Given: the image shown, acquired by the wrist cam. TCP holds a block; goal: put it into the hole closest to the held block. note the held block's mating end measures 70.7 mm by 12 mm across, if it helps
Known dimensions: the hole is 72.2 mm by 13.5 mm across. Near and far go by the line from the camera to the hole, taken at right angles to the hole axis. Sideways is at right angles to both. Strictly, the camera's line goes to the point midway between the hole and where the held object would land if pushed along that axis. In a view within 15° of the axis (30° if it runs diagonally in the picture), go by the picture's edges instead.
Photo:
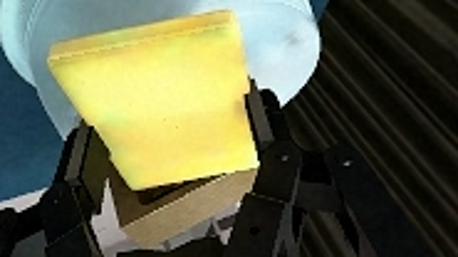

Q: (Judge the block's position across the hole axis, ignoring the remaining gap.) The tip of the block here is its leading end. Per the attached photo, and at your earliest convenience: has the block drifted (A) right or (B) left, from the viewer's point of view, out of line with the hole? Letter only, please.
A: B
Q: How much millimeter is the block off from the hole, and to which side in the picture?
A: 3.1 mm to the left
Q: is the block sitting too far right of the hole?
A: no
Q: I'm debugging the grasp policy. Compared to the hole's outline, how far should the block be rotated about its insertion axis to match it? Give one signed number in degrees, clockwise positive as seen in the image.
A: -16°
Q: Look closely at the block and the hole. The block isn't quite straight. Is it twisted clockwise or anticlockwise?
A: clockwise
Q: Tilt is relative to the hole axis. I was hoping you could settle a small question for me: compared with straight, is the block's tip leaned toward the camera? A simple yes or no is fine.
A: Yes
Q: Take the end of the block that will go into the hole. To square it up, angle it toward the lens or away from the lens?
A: Away from the lens
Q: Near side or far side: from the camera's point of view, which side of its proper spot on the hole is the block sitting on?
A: Near side
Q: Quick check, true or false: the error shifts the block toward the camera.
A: True
